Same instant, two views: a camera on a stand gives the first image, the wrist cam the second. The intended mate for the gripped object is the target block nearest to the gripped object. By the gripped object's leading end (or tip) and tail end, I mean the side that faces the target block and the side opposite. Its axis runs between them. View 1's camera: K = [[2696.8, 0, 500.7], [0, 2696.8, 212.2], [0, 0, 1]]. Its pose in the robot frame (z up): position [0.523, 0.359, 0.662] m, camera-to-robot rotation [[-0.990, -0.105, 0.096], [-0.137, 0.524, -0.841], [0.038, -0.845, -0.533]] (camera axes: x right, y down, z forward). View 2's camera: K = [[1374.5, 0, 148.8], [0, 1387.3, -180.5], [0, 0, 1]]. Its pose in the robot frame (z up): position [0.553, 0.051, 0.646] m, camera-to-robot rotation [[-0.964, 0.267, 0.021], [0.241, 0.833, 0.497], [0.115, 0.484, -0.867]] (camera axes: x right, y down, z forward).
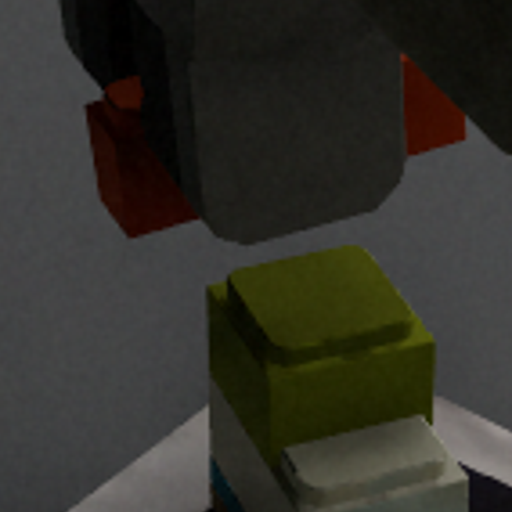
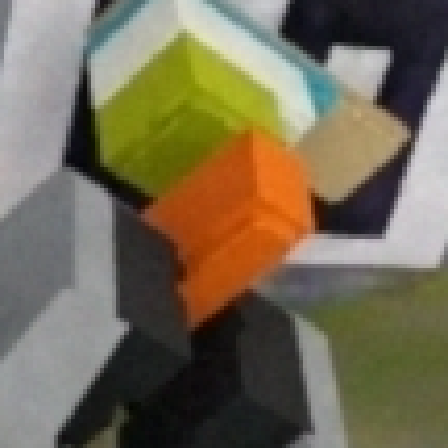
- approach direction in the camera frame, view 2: [-0.12, -0.48, 0.87]
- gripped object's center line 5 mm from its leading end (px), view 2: (175, 262)

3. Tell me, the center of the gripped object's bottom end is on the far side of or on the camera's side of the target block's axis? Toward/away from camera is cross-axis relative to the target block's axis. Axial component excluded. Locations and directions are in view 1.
far side

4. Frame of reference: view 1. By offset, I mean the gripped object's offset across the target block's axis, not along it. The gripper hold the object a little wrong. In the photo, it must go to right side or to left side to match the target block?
Right side

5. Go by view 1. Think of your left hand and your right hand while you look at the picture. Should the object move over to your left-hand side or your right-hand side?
It should move over to the right-hand side.
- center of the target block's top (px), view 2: (199, 167)

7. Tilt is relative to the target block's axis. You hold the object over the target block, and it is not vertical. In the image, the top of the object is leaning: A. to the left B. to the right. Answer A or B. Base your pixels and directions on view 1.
A

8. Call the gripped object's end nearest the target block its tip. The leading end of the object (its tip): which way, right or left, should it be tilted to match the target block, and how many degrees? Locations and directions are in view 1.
Left, 6°
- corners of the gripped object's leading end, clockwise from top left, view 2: (51, 287), (251, 123), (304, 160), (104, 318)
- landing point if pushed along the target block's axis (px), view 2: (161, 156)

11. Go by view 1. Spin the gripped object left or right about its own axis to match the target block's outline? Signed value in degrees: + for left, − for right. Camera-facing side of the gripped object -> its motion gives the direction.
+1
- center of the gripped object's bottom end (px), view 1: (285, 170)
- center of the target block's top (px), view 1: (319, 294)
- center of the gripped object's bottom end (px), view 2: (174, 225)
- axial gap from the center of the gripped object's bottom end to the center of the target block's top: 10.6 mm
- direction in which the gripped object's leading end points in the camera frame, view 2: [-0.02, -0.51, 0.86]
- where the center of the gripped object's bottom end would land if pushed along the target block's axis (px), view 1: (285, 271)

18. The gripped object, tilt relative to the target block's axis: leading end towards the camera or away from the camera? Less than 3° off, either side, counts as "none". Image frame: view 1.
none

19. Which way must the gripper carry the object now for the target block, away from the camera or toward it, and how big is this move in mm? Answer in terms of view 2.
Away from the camera, 2.7 mm.

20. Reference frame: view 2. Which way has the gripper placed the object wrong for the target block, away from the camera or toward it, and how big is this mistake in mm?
Toward the camera, 2.7 mm.
